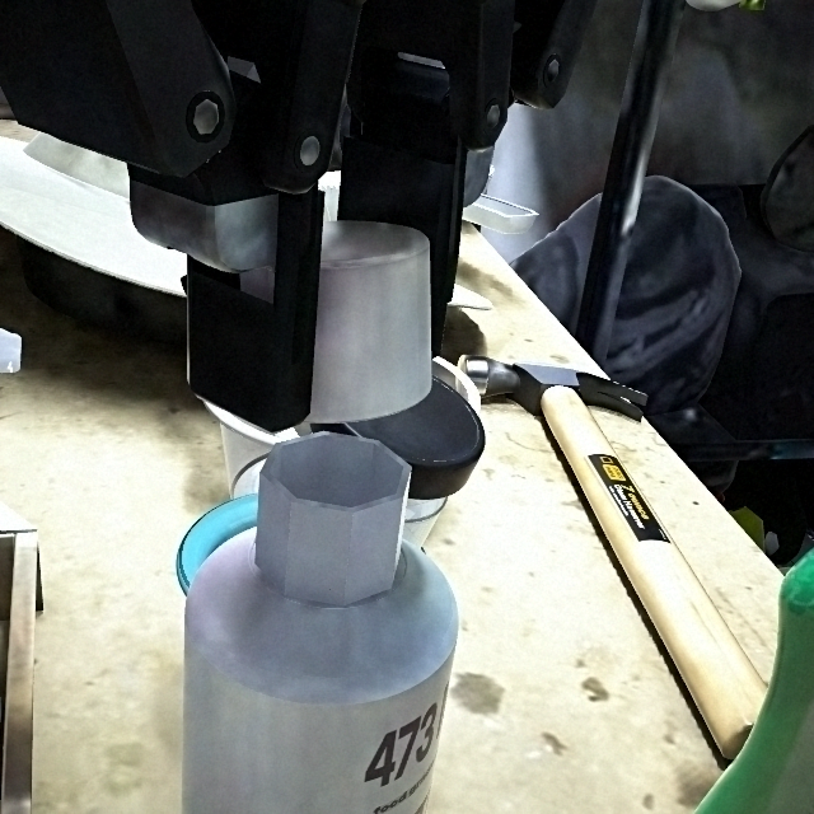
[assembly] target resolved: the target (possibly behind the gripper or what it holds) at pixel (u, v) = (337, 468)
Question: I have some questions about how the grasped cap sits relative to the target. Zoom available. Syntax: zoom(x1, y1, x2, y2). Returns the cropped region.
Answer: zoom(120, 140, 590, 610)
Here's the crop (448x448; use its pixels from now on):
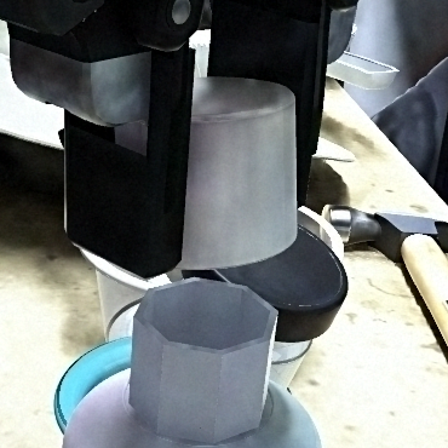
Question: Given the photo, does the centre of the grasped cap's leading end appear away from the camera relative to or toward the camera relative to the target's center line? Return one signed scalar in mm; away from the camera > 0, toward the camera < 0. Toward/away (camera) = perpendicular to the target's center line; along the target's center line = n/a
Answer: 2
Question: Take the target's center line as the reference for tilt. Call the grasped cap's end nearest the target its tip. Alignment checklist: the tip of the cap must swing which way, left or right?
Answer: left
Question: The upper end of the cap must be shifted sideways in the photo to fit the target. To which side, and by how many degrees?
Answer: Right, 8°
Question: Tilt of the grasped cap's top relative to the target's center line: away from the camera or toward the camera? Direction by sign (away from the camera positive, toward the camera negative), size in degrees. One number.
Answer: 6
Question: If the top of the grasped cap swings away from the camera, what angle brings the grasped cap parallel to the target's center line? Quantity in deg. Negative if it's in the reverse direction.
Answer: -6
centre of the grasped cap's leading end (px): (206, 236)
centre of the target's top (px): (207, 313)
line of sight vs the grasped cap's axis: 70°
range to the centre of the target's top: 17.9 cm
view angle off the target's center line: 59°
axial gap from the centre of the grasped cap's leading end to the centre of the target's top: 15 mm
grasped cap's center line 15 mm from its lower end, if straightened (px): (213, 158)
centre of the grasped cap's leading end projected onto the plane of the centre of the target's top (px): (199, 307)
